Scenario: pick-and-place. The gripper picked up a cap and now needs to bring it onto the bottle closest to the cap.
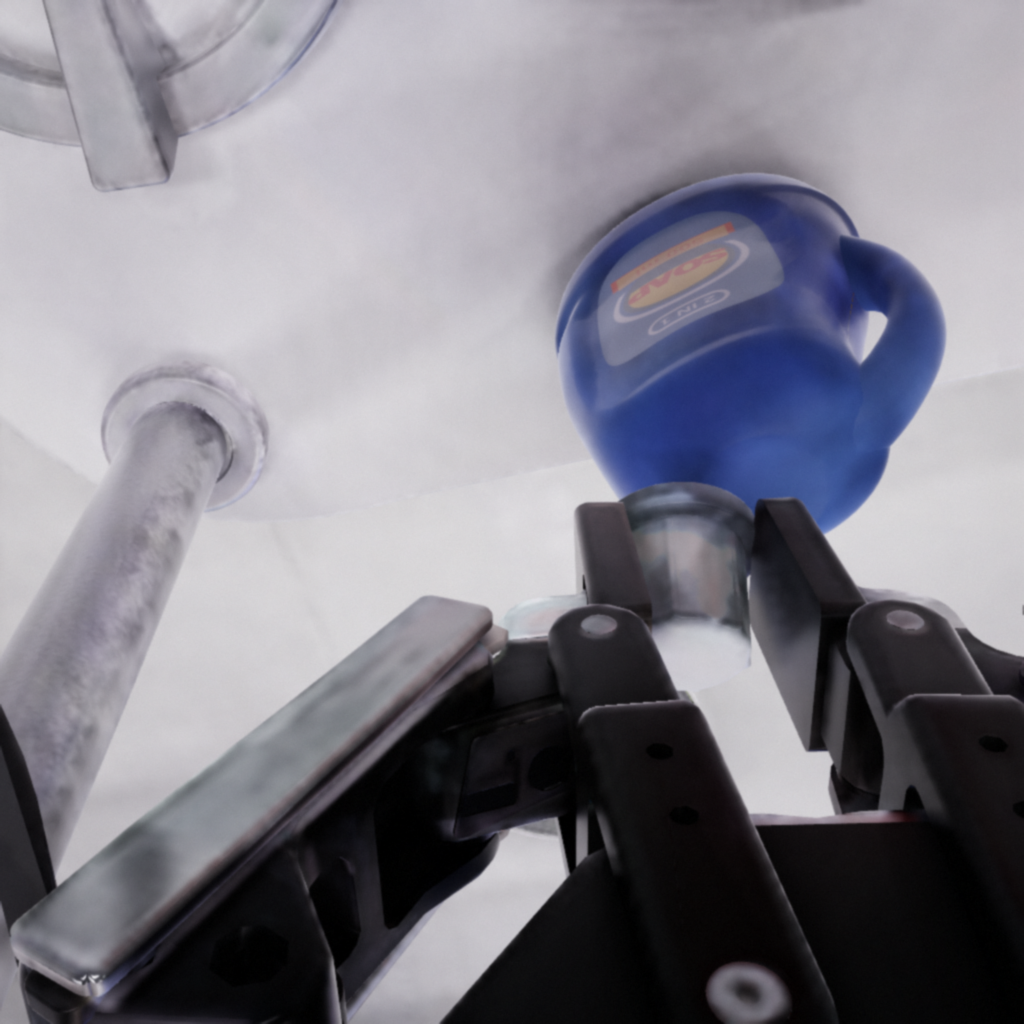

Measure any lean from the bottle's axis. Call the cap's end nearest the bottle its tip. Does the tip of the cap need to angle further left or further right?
Further left
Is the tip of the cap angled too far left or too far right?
Too far right
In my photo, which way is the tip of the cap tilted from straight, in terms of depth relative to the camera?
Toward the camera
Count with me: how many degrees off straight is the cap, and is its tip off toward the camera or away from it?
14 degrees, toward the camera.
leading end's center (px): (676, 535)
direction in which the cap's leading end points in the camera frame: [0.04, -0.74, 0.67]
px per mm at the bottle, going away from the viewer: 4.8
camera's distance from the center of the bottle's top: 19.4 cm
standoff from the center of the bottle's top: 13 mm
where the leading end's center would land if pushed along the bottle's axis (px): (667, 494)
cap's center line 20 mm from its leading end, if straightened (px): (693, 610)
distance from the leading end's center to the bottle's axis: 17 mm
